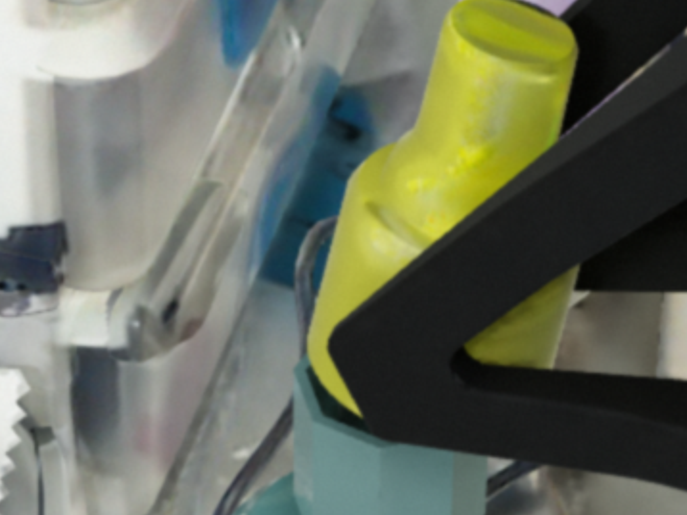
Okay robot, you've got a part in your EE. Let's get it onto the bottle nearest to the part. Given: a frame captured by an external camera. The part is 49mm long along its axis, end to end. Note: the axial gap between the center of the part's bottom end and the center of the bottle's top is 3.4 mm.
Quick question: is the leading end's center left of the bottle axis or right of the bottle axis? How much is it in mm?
Right, 4 mm
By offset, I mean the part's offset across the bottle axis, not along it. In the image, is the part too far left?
No
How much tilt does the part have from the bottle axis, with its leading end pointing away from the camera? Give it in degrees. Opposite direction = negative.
-8
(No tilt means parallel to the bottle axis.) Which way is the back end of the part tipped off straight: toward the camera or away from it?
The back end is tipped away from the camera.
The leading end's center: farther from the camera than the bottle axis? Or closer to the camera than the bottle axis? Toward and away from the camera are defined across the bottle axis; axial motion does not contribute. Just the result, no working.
Closer
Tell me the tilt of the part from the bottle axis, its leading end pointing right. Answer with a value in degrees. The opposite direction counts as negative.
-11
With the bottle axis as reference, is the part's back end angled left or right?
Right
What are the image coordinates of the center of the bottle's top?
(391, 377)
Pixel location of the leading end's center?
(424, 372)
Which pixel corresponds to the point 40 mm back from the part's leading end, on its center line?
(497, 94)
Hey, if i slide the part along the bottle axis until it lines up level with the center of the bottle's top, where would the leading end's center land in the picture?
(423, 392)
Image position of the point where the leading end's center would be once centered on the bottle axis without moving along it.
(391, 357)
